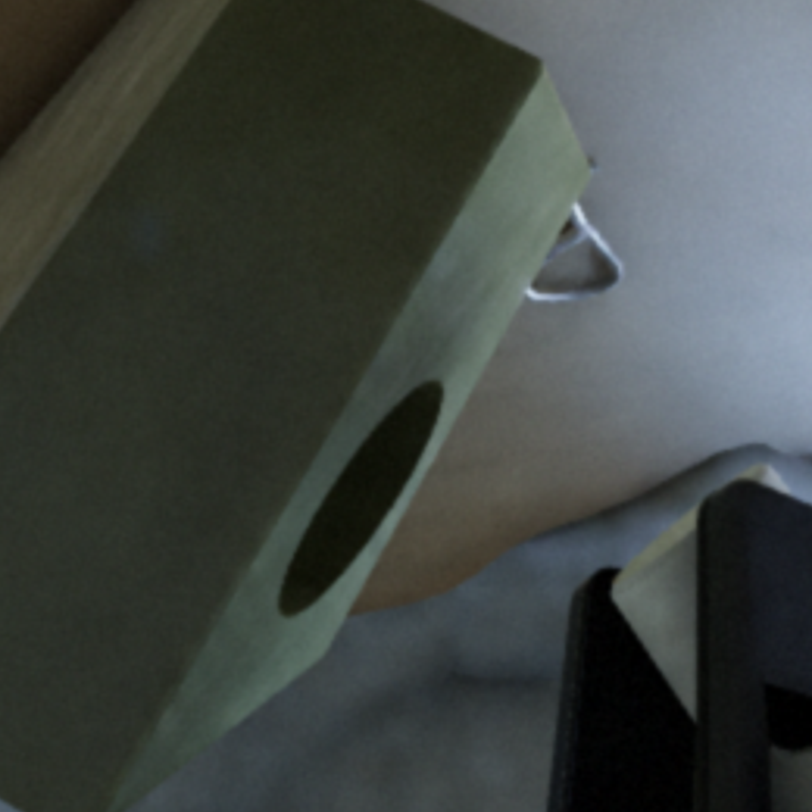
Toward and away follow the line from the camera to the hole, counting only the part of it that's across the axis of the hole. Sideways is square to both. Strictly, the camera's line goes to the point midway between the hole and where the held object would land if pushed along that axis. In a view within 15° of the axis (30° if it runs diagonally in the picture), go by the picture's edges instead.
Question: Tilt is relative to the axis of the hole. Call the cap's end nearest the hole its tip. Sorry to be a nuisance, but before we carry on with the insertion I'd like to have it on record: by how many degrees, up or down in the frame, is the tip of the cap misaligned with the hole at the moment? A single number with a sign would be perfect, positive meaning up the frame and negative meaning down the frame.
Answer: +26°
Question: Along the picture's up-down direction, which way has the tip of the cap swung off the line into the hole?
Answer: Upward
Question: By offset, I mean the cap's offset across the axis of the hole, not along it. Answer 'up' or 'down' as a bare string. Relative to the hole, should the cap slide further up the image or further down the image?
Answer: down
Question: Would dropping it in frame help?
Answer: Yes
